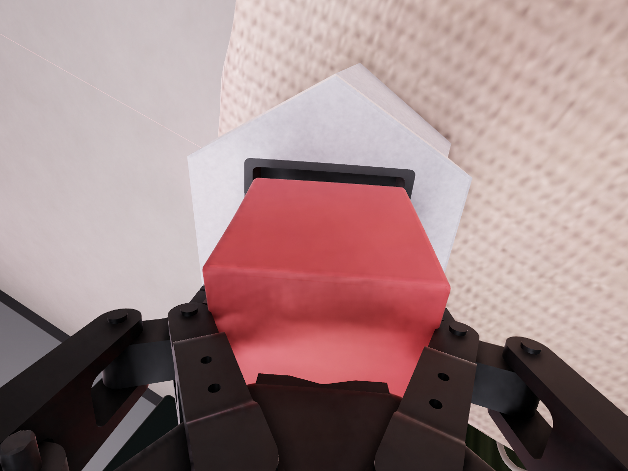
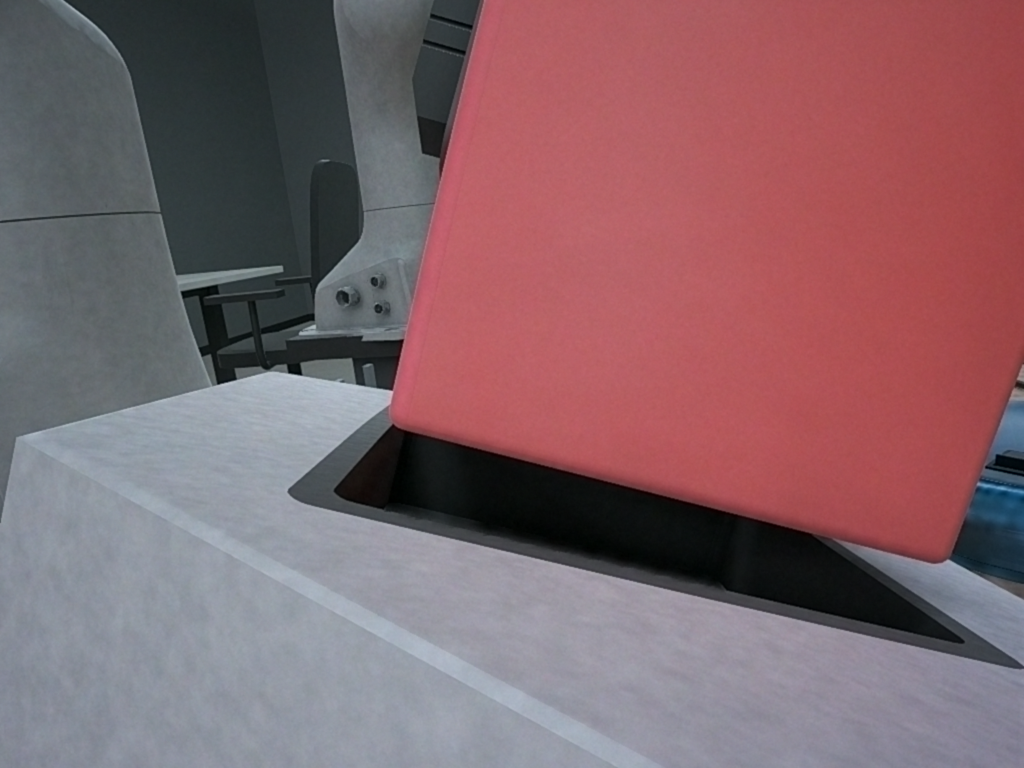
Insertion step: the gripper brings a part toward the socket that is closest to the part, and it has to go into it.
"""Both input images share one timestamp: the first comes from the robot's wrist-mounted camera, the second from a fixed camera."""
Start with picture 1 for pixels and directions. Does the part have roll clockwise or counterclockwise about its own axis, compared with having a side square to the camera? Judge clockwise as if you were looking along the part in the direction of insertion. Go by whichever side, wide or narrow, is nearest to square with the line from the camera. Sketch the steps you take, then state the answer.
Across its leading end, its midline runs from (254, 240) to (392, 250)
Square to the camera, that would run from (254, 243) to (392, 248)
So it's rolled about 2° clockwise
=> Clockwise

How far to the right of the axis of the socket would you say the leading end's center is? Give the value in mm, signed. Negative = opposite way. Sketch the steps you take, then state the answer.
Leading end at (323, 245), socket at (322, 240)
Gap along the axis ≈ 9.5 mm
Pushed straight in, it lands at (323, 237)
Its miss has a component of 1.3 px right
Scale that way ≈ 1.85 px/mm
Offset = 1.3 / 1.85 = 0.7 mm
=> 0.7

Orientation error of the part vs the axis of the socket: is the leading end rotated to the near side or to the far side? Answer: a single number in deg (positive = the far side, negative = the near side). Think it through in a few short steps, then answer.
If it were straight, the part would be seen about 29° from end-on
It's seen about 33° from end-on
Its rear end leans 33 - 29 = 4° to the far side, so its leading end points to the near side
=> -4

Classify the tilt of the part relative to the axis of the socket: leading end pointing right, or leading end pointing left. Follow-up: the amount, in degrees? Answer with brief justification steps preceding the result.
Leading end at (323, 245)
50 mm back along its center line: (320, 315)
If it were straight, that would be at (319, 309)
The difference has a component of 1.6 px right
At about 2.6 px/mm, that's 1.6 / 2.6 = 0.6 mm
Its rear end leans asin(0.6 / 50) = 1° that way, so its leading end points left
=> 1° left

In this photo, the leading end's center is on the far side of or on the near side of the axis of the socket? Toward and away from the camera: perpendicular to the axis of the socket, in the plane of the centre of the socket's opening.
Near side

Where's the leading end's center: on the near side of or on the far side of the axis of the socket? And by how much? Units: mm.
1.8 mm to the near side

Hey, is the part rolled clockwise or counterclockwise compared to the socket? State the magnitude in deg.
0°

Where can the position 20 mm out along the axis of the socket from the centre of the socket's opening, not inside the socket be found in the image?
(321, 259)

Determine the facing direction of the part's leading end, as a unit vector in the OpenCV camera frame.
[0.05, -0.51, 0.86]

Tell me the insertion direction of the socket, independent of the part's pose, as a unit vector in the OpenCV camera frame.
[0.06, -0.46, 0.89]

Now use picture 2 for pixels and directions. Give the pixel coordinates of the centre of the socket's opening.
(605, 489)

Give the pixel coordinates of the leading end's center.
(621, 433)

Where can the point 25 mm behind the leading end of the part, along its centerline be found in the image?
(664, 289)

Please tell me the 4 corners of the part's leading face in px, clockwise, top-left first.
(435, 355), (746, 436), (955, 574), (378, 428)

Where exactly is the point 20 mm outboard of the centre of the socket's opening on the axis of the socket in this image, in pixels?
(636, 373)

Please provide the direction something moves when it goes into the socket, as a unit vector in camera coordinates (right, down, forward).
[-0.24, 0.97, 0.09]

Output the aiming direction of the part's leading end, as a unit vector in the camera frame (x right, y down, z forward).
[-0.26, 0.95, 0.15]

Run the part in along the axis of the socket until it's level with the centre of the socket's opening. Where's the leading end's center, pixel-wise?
(607, 487)
